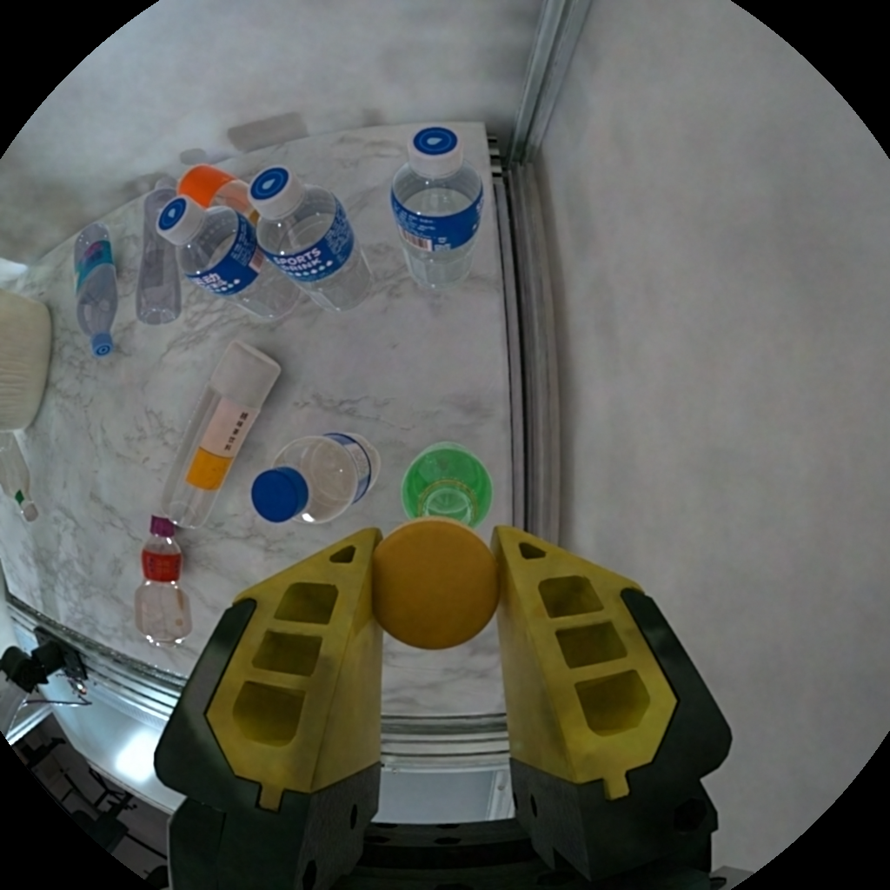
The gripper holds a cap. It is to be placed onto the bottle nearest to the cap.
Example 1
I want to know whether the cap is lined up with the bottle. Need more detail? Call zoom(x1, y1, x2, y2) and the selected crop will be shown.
zoom(260, 430, 560, 730)
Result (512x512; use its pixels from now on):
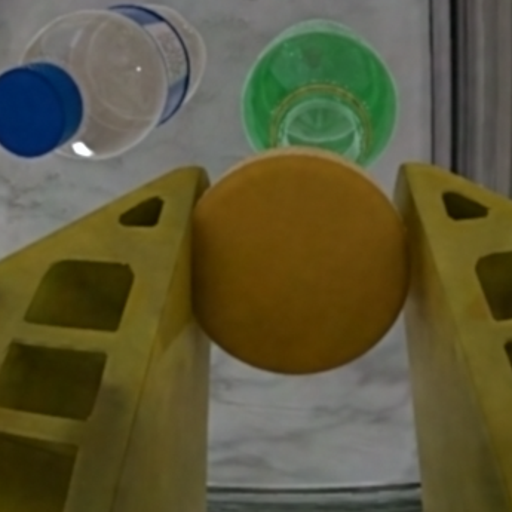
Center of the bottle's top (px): (321, 145)
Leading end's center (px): (296, 249)
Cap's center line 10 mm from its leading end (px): (295, 266)
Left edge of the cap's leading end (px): (192, 247)
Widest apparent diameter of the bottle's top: 88 px
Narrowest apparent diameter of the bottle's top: 84 px
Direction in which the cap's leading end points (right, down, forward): [-0.01, 0.14, 0.99]
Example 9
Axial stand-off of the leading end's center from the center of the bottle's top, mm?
Hard to tell from nearly end-on: about 77 to 96 mm. A look from the side would help.
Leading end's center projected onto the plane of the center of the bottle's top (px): (306, 121)
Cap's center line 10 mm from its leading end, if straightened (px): (294, 280)
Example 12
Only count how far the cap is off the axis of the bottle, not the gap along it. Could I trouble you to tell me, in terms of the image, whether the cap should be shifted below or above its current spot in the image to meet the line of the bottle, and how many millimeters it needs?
Below, 7 mm
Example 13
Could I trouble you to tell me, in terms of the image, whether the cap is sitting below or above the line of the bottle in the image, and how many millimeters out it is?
Above, 7 mm
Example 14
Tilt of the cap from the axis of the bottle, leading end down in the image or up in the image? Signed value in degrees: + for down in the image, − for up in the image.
11
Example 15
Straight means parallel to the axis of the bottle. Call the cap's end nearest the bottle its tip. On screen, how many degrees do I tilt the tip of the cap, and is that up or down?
11°, up
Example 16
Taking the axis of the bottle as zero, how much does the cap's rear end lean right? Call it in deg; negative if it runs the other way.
1
